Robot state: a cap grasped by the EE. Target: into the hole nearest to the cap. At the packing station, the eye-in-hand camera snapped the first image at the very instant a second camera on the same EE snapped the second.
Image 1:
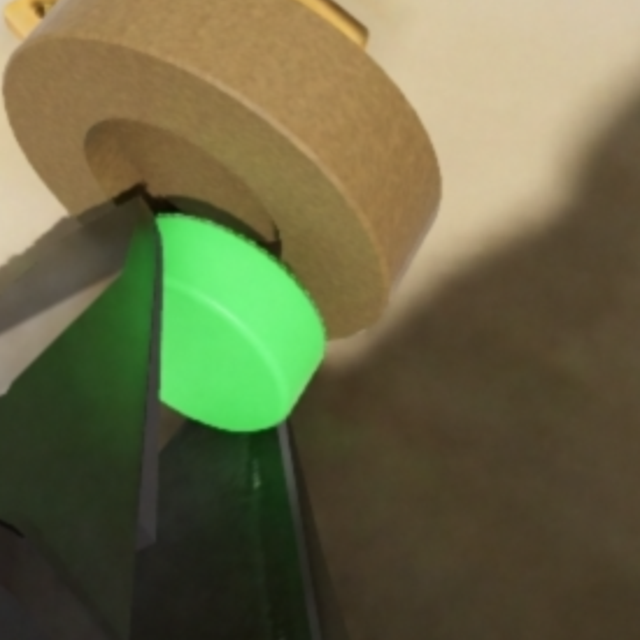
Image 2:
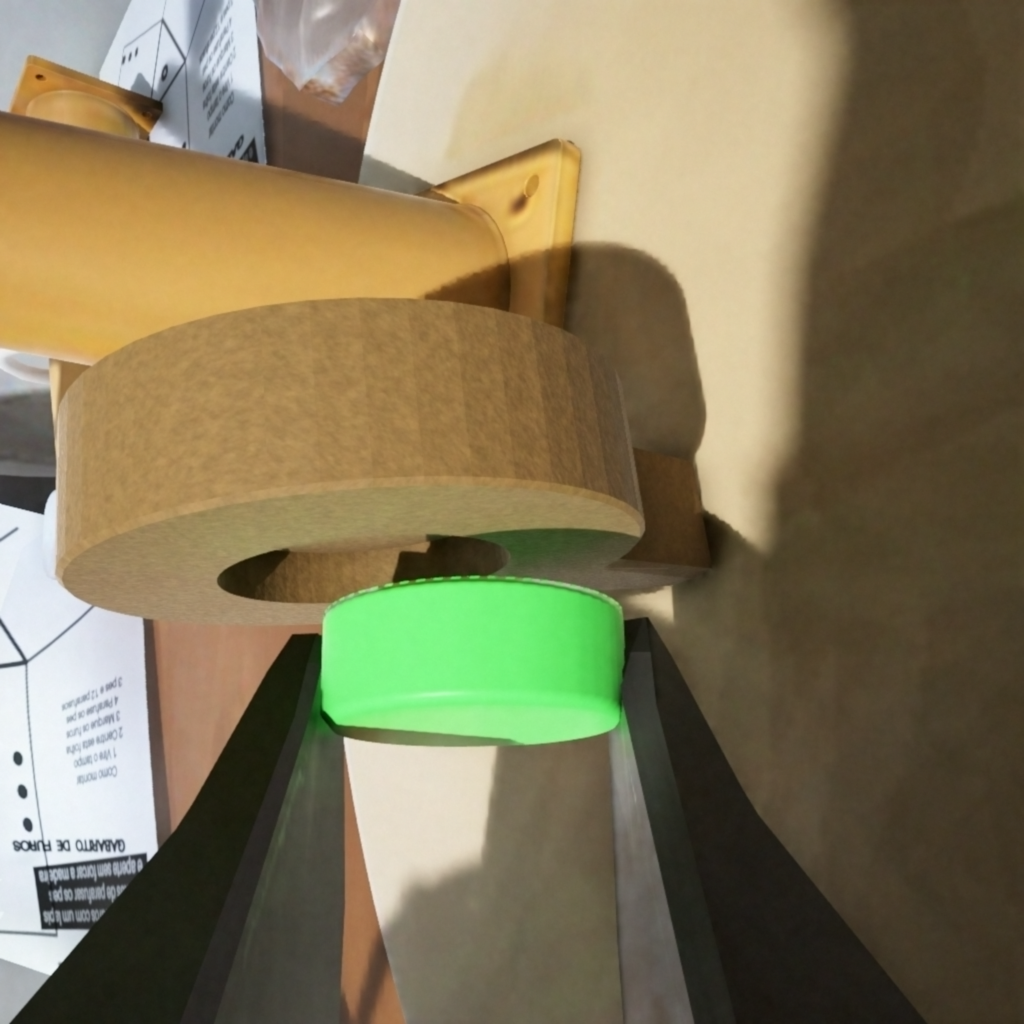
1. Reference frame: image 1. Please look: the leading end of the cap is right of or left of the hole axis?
Right
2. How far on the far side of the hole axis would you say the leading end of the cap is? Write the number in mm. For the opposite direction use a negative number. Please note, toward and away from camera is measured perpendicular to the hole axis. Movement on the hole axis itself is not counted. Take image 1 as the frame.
+2
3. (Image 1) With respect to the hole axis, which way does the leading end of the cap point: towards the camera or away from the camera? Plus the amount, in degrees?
8 degrees away
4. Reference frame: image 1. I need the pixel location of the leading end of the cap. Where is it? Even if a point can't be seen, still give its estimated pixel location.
(222,297)
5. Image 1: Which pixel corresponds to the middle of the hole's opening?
(179,200)
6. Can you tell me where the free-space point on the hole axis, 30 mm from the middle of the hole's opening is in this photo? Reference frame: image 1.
(66,359)
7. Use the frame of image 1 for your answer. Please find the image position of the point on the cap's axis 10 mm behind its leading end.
(188,347)
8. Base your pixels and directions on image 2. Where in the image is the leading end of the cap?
(474,620)
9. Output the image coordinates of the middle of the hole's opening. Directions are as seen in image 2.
(368,573)
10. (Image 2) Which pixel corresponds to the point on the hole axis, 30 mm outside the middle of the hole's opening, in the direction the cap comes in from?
(388,836)
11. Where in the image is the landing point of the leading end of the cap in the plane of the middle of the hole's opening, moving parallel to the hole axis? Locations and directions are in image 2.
(466,550)
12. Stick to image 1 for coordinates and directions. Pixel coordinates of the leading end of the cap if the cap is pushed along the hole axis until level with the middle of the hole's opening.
(249,255)
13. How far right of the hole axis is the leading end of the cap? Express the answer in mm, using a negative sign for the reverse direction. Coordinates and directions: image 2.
+12
